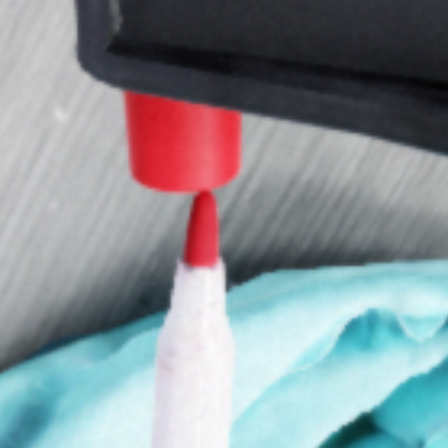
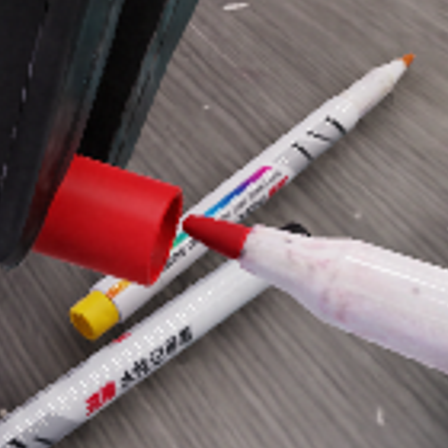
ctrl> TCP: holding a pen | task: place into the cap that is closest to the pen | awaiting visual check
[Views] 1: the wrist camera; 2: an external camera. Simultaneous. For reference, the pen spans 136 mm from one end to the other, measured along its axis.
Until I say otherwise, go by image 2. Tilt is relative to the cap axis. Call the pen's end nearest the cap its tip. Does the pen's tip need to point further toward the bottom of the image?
Yes

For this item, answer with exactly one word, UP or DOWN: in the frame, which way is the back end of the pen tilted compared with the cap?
DOWN

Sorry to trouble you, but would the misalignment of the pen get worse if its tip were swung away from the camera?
Yes

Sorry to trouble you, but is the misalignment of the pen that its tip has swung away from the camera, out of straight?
Yes

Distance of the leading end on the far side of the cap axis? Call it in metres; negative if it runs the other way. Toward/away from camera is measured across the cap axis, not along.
-0.001

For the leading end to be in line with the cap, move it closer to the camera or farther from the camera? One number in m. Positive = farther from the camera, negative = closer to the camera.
0.001

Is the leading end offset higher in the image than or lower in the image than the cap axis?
higher

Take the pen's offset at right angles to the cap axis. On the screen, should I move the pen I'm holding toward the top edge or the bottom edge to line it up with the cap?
bottom

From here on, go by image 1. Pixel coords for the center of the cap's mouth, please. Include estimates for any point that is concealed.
x=185, y=170

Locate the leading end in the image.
x=205, y=190

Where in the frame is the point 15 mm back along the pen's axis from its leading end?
x=196, y=334

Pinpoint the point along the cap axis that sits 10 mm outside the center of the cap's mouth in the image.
x=188, y=263

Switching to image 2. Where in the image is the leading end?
x=183, y=221

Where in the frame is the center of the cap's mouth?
x=166, y=238

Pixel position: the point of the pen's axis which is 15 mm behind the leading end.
x=327, y=276

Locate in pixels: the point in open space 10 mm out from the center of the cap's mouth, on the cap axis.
x=260, y=268

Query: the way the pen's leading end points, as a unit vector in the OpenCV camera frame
[-0.86, -0.36, 0.37]

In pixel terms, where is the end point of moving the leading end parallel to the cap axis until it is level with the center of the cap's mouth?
x=170, y=217

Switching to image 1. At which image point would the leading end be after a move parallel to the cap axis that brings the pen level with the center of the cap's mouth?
x=204, y=177

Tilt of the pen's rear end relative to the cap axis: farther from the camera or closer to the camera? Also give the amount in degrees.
7 degrees closer
